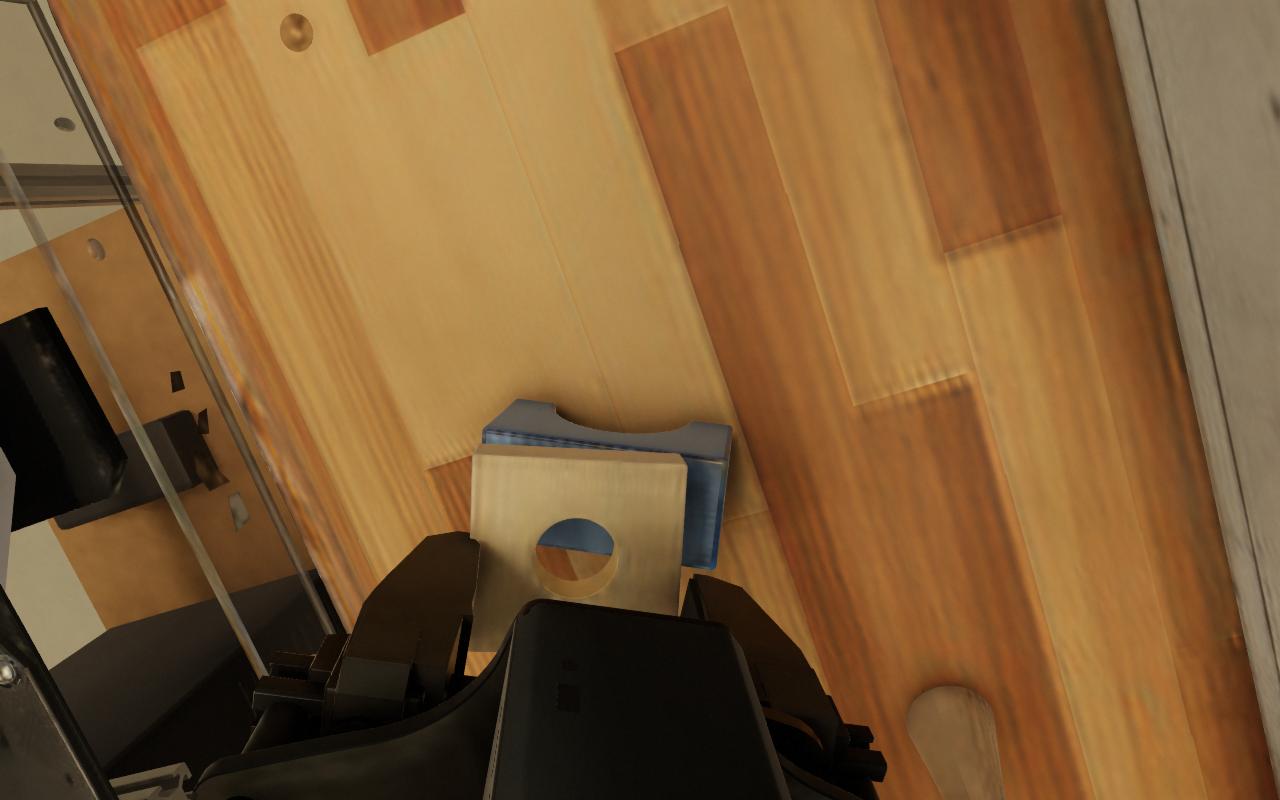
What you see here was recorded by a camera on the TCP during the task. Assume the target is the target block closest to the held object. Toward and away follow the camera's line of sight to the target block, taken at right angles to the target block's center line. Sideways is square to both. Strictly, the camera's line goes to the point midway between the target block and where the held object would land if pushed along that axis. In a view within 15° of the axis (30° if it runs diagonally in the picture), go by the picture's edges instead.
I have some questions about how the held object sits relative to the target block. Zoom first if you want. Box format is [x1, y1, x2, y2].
[400, 320, 860, 780]
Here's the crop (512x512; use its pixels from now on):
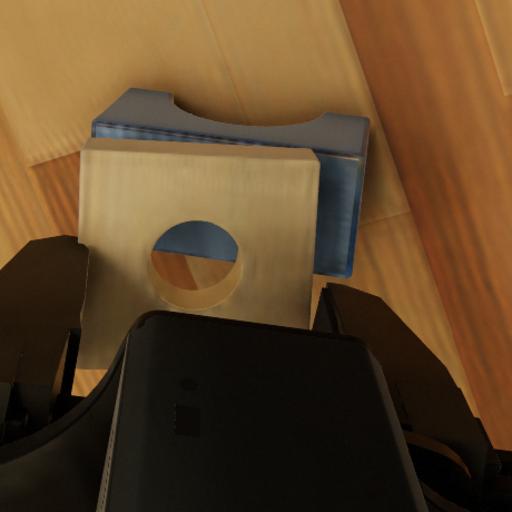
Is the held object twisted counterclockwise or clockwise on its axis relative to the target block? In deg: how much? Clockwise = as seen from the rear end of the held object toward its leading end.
1° counterclockwise
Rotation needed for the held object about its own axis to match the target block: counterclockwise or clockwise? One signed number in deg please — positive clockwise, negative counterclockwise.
1
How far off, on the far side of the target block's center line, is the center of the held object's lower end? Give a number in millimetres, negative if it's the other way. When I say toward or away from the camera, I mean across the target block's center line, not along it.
0.4
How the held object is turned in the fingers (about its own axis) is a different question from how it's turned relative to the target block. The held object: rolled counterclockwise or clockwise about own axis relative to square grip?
counterclockwise
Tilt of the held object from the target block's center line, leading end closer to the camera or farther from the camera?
farther
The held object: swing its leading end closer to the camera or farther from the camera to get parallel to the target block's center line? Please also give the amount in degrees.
12° closer
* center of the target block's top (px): (220, 200)
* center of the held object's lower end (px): (195, 246)
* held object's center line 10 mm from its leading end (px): (197, 263)
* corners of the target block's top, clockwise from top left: (89, 118), (367, 154), (351, 282), (85, 243)
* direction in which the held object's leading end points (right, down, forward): [-0.10, -0.16, 0.98]
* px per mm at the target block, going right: 4.5
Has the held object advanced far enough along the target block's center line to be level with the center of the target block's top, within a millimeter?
no
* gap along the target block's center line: 22.8 mm
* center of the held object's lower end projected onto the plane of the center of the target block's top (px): (219, 202)
